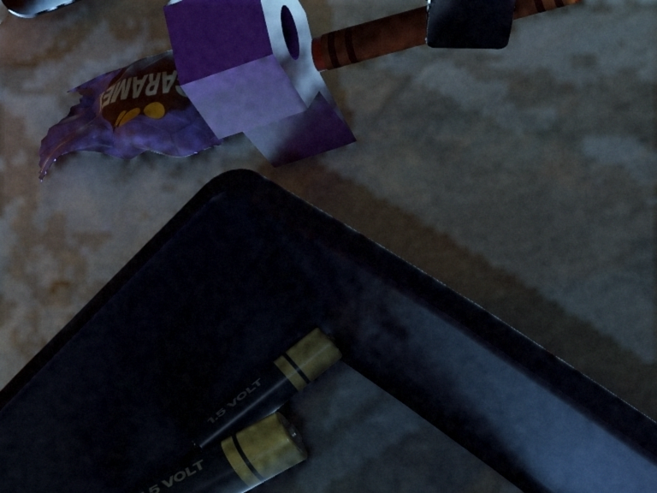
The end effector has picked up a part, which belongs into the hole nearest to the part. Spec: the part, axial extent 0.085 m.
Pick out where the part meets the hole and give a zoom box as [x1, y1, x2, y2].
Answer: [240, 0, 420, 180]
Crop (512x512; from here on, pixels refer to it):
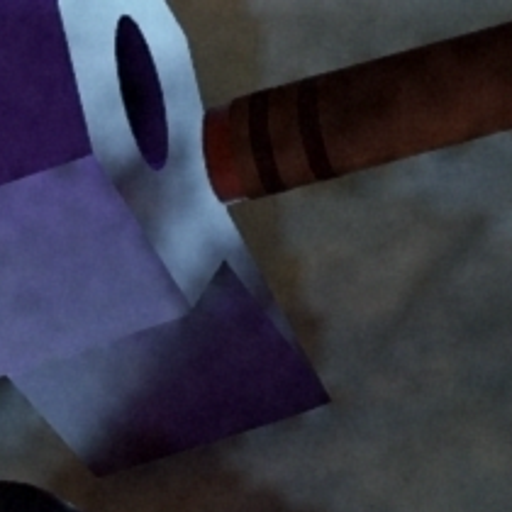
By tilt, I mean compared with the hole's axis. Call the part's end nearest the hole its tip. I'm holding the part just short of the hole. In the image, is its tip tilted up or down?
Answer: Up
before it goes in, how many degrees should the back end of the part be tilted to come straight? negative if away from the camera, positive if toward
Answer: +3.4°
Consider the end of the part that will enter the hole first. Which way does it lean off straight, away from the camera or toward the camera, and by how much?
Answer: Toward the camera, 3.4°
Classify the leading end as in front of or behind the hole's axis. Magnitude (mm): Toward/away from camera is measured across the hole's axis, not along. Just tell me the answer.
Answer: Behind, 9.4 mm
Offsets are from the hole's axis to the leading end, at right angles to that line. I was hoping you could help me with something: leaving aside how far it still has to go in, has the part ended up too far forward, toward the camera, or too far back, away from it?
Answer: back
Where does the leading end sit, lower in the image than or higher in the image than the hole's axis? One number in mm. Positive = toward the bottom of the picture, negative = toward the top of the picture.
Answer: 8.0
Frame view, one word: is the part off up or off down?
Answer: down
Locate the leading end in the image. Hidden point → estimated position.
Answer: x=211, y=157
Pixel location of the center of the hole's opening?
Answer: x=141, y=92
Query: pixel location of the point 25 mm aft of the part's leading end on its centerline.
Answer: x=459, y=88
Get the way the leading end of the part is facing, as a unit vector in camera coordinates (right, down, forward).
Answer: [-0.95, 0.23, 0.23]
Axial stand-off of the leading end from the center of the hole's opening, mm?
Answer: 1.8 mm
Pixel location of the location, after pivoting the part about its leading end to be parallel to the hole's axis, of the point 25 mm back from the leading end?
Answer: x=453, y=75
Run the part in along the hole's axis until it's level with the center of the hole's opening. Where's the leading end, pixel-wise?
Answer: x=194, y=163
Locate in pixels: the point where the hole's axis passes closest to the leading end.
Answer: x=159, y=86
